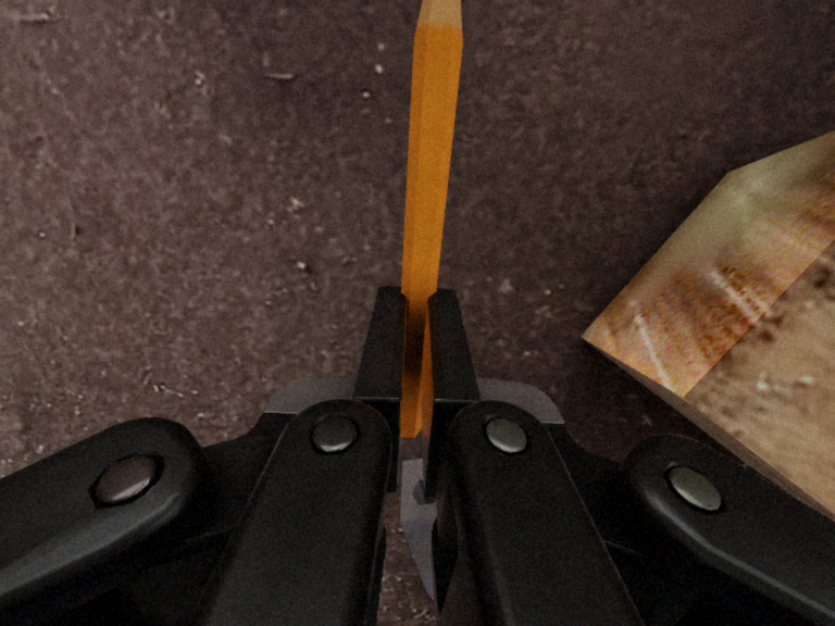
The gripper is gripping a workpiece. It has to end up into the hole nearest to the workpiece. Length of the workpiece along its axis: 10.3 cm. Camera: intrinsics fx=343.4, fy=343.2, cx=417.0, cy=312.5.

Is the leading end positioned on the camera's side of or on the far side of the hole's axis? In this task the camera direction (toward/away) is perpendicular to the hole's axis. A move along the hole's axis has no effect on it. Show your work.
Leading end at (407, 427), hole at (426, 491)
Gap along the axis ≈ 32.7 mm
Pushed straight in, it lands at (428, 497)
Its miss has a component of 6.9 px towards the camera
Scale that way ≈ 2.8 px/mm
Offset = 6.9 / 2.8 = 2.5 mm
Final answer: Camera's side

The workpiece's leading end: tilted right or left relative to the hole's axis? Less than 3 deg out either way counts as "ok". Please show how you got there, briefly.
Leading end at (407, 427)
50 mm back along its center line: (421, 260)
If it were straight, that would be at (358, 264)
The difference has a component of 60.1 px right
At about 4.69 px/mm, that's 60.1 / 4.69 = 12.8 mm
Its back end leans asin(12.8 / 50) = 15° that way, so its leading end points left
Final answer: Left

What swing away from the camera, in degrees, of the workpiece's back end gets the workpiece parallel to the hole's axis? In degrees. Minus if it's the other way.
4

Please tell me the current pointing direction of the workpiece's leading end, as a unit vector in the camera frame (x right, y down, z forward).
[-0.07, 0.87, 0.49]

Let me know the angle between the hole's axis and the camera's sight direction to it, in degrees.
35

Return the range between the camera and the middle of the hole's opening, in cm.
12.9 cm

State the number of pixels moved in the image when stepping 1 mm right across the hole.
3.0

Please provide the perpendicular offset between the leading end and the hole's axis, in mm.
2.5

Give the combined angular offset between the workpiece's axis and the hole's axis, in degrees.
15
